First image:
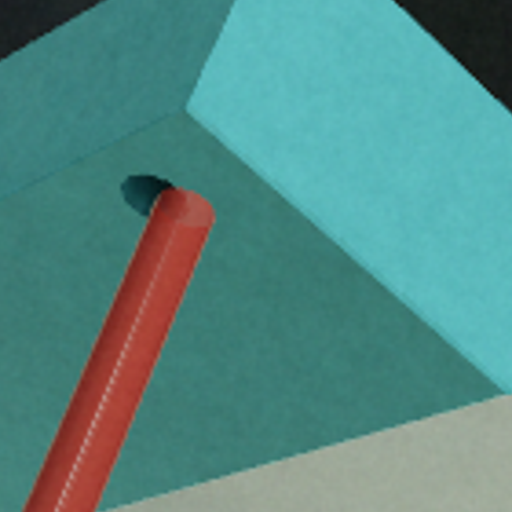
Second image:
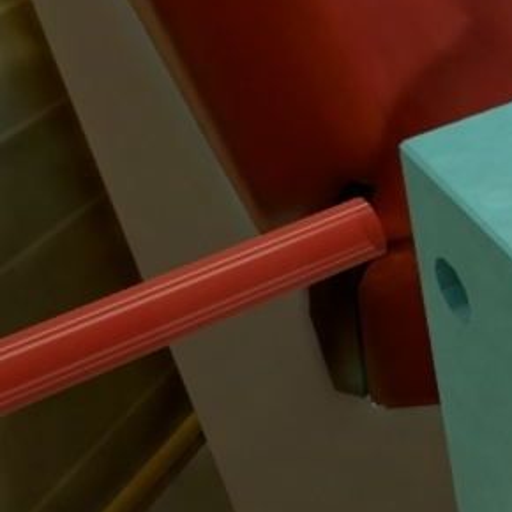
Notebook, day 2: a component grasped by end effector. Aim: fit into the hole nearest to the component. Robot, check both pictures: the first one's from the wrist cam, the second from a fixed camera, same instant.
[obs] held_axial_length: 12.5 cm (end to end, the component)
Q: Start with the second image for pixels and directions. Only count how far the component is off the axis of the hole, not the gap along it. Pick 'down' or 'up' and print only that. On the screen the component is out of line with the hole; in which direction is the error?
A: up
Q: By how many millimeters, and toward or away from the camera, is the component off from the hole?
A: 5.2 mm toward the camera.
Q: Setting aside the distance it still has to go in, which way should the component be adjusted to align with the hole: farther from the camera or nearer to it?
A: Farther
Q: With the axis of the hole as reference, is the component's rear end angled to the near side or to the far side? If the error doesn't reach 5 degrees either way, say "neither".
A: neither
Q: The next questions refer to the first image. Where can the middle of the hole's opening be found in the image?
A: (154, 198)
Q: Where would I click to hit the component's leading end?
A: (186, 207)
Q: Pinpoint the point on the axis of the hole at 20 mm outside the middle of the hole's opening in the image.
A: (76, 366)
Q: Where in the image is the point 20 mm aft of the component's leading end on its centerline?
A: (109, 390)
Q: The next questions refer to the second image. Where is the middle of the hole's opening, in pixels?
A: (452, 290)
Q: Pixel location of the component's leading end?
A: (370, 225)
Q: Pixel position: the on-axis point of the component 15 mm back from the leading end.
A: (202, 294)
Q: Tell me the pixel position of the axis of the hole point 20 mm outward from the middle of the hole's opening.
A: (243, 379)
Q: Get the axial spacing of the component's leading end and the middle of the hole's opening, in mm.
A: 6.0
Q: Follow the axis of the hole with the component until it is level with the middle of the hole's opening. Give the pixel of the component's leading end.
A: (432, 201)
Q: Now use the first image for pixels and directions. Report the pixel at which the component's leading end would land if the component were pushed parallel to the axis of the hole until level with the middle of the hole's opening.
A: (208, 158)
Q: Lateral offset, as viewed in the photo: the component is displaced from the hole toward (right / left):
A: Right
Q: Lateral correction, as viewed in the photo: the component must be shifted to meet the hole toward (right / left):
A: Left
